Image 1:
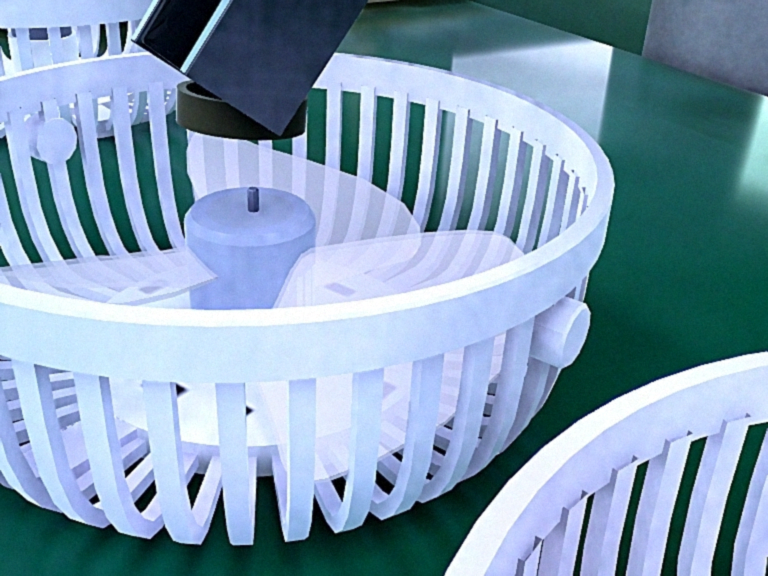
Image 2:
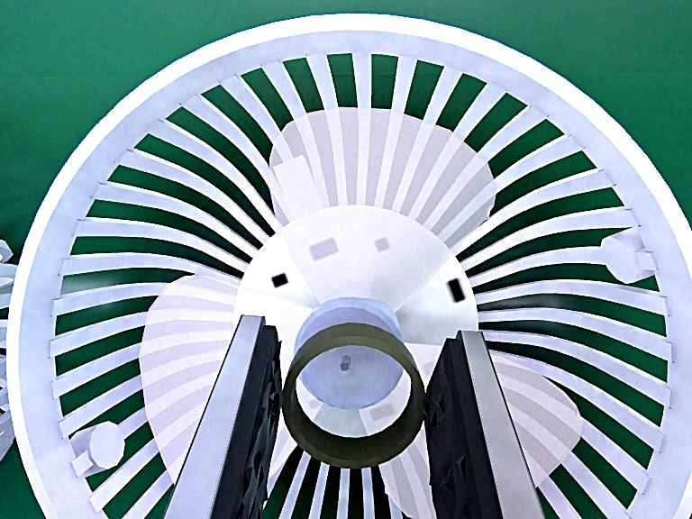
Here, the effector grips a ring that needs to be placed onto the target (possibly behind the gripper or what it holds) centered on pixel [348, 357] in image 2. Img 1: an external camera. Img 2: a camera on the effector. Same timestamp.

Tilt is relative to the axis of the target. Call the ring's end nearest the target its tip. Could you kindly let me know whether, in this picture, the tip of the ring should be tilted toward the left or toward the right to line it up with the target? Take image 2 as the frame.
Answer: The tip should be tilted toward the right.
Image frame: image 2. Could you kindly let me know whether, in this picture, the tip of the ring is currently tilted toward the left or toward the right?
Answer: The tip is tilted toward the left.
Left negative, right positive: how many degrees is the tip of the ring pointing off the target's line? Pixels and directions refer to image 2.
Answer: -5°
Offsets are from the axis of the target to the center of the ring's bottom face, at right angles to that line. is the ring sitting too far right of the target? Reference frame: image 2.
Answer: yes
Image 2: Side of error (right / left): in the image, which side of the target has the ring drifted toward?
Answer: Right
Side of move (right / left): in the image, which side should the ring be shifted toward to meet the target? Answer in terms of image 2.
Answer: Left
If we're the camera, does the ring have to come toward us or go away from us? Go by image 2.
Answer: away from us
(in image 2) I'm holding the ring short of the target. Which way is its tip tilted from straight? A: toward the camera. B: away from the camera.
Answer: A
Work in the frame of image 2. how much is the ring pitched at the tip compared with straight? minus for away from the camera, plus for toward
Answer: +6°
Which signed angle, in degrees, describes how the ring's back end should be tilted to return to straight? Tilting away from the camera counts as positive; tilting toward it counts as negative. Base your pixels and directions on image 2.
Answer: -6°
